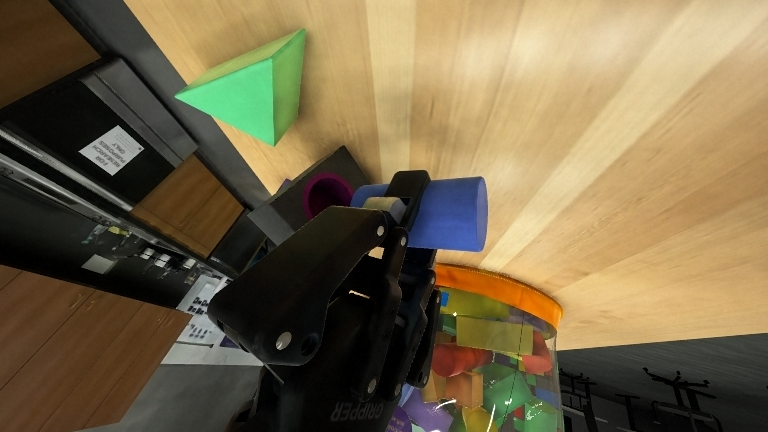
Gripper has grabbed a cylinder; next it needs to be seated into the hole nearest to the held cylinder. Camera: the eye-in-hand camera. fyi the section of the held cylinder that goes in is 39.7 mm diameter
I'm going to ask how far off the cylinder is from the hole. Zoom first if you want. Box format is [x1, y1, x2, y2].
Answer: [170, 100, 450, 380]
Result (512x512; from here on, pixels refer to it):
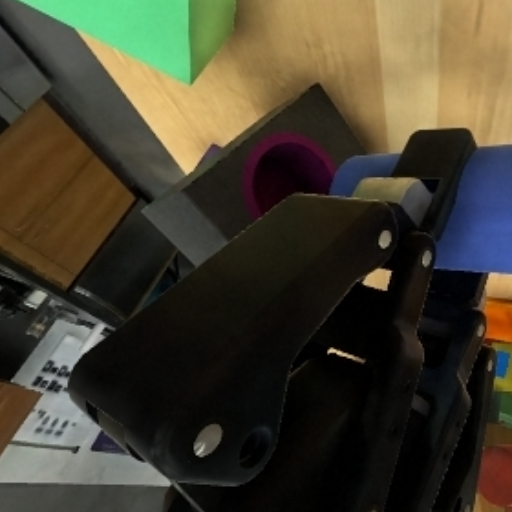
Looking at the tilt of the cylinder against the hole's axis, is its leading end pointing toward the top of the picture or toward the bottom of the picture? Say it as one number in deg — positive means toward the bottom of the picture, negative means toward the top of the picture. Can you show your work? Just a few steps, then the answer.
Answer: Leading end at (359, 209)
50 mm back along its center line: (488, 211)
If it were straight, that would be at (470, 182)
The difference has a component of 34.5 px toward the bottom of the picture
At about 3.26 px/mm, that's 34.5 / 3.26 = 10.6 mm
Its back end leans asin(10.6 / 50) = 12° that way, so its leading end points toward the top of the picture
=> -12
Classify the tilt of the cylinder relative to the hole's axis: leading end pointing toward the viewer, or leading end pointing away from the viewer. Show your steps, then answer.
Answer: If it were straight, the cylinder would be seen about 43° from end-on
It's seen about 54° from end-on
Its back end leans 54 - 43 = 11° away from the viewer, so its leading end points toward the viewer
=> Toward
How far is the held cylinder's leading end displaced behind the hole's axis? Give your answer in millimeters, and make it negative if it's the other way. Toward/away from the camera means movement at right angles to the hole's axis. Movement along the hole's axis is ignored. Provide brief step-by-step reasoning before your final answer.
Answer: Leading end at (359, 209), hole at (297, 190)
Gap along the axis ≈ 39.8 mm
Pushed straight in, it lands at (299, 223)
Its miss has a component of 7.3 px toward the viewer
Scale that way ≈ 1.89 px/mm
Offset = 7.3 / 1.89 = 3.9 mm
=> -3.9
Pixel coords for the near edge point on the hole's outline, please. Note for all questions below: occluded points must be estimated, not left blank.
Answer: (254, 200)
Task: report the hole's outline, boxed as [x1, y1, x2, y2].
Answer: [253, 142, 335, 238]
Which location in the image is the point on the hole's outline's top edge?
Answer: (283, 142)
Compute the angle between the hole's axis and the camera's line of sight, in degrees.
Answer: 35°
